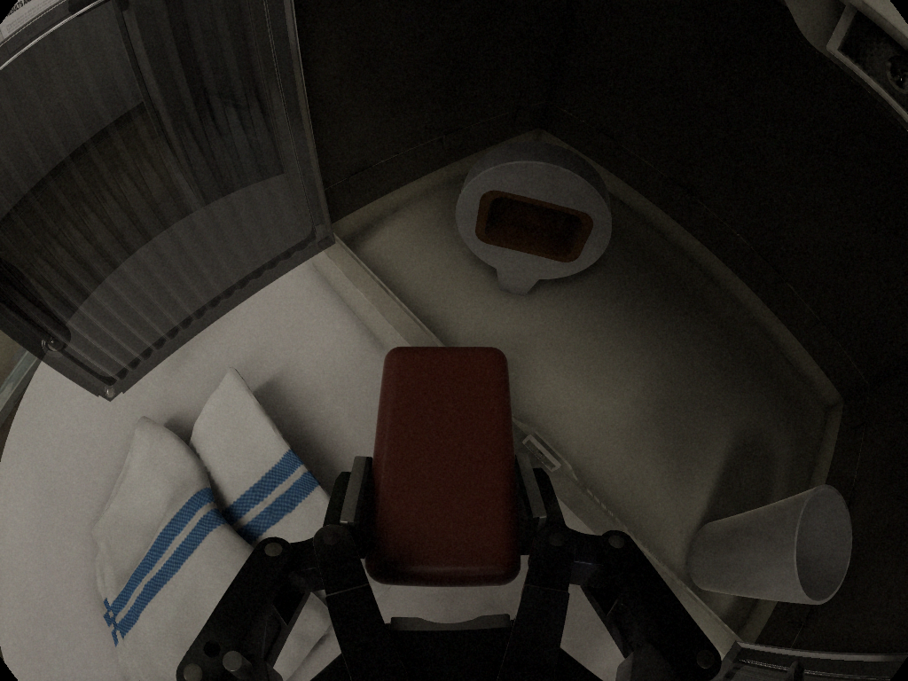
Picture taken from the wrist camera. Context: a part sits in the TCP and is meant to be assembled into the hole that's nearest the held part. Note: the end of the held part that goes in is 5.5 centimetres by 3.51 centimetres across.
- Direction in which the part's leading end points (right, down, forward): [0.00, -0.80, 0.60]
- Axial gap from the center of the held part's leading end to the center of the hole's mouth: 101.1 mm
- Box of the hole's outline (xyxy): [483, 194, 586, 259]
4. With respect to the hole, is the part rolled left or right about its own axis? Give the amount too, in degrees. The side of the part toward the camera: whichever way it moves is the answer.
4° left
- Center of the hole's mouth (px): (532, 228)
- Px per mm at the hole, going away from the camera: 1.2
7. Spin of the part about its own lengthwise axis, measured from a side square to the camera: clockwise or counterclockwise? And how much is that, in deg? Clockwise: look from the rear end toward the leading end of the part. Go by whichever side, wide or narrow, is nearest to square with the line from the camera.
1° counterclockwise
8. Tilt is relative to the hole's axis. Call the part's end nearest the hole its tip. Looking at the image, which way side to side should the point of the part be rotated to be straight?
Right
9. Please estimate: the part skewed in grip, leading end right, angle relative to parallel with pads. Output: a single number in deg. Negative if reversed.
1
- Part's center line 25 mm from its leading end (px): (445, 409)
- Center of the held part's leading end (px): (446, 361)
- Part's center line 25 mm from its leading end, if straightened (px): (432, 410)
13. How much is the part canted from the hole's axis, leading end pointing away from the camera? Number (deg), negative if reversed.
7
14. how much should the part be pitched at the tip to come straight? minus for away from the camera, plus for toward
+7°
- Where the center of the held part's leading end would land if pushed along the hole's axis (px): (484, 218)
